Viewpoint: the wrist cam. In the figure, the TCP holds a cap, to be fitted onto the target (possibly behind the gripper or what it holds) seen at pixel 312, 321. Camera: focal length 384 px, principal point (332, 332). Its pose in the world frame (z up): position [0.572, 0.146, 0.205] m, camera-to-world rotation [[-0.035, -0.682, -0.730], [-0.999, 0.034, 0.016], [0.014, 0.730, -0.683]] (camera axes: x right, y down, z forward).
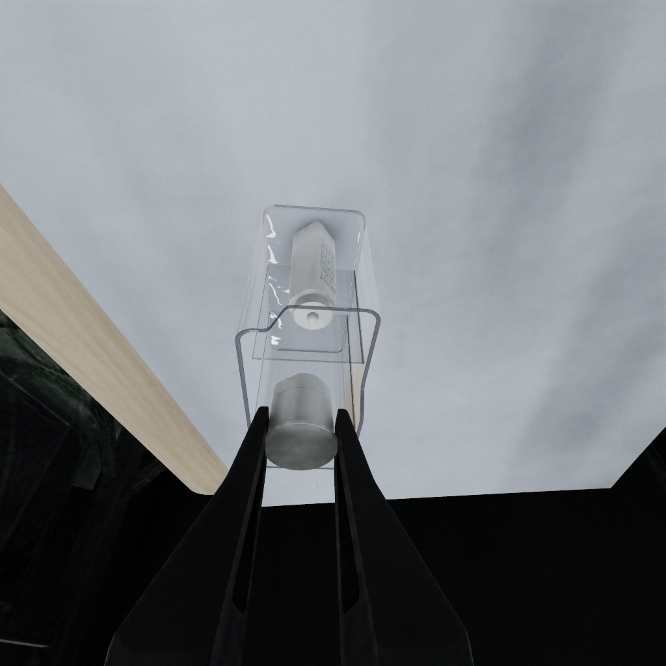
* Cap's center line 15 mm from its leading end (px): (301, 423)
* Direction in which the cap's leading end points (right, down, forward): [-0.04, -0.60, 0.80]
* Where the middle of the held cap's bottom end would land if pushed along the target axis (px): (305, 321)
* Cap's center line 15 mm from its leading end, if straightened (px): (300, 427)
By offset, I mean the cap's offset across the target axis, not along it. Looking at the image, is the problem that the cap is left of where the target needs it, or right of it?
It's left of it.
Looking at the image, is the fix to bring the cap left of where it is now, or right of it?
The fix is to bring it right.
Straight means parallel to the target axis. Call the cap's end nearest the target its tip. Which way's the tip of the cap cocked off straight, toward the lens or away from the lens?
Away
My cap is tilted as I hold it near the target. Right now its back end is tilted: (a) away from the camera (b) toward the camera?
b
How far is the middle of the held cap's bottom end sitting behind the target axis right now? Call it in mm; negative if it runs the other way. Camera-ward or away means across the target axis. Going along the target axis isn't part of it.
-0.1
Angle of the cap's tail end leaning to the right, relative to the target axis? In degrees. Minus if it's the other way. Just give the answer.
0.6
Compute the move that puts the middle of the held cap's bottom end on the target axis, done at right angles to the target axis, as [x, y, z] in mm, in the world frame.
[-0.4, -3.2, 0.0]
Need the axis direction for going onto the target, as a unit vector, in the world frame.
[0.00, 0.00, -1.00]
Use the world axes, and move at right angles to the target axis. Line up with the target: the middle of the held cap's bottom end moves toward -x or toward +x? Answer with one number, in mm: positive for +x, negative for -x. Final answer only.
-0.4
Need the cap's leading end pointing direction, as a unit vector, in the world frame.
[-0.18, 0.03, -0.98]
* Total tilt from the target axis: 10.3°
